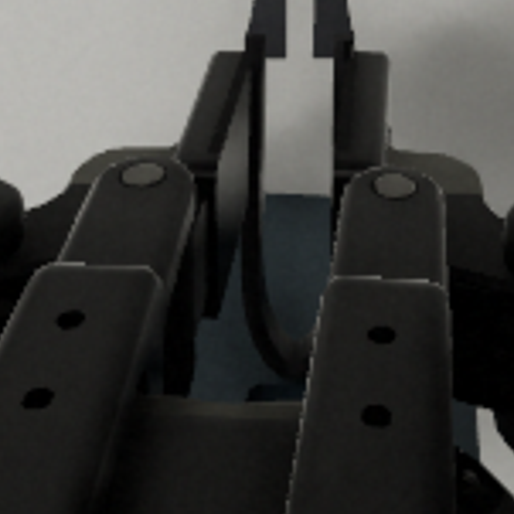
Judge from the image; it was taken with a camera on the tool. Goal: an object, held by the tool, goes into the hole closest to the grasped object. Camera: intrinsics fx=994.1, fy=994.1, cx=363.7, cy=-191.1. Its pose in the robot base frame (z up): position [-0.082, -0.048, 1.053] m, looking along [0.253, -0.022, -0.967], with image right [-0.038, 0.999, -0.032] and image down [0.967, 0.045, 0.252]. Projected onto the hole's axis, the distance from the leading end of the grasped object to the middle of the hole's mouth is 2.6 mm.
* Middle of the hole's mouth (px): [315, 422]
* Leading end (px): [294, 368]
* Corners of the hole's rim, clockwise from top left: [248, 382], [389, 391], [388, 465], [234, 455]
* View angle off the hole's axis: 44 deg
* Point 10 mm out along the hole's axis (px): [316, 368]
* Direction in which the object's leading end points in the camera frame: [-0.02, 1.00, 0.01]
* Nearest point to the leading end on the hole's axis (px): [315, 408]
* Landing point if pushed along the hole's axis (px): [294, 382]
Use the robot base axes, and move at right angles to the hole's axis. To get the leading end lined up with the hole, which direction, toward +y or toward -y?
+y
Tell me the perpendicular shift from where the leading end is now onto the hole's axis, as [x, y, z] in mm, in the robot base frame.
[0.0, 3.9, 7.3]
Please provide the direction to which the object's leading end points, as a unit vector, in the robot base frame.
[0.97, 0.03, 0.24]
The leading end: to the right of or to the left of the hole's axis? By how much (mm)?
Left, 3.3 mm
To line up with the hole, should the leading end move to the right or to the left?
Right
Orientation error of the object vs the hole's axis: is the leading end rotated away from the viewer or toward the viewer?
Toward
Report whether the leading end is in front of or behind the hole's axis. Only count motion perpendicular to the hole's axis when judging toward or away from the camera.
Behind
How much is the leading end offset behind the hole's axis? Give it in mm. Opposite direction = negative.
7.5
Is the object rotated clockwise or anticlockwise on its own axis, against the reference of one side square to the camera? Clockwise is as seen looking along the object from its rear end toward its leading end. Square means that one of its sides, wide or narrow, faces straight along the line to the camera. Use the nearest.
Clockwise
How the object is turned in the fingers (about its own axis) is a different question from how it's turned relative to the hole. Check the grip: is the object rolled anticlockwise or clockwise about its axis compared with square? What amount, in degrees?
Anticlockwise, 1 deg
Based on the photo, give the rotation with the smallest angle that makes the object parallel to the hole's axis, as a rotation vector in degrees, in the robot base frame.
[0, 14, -1]
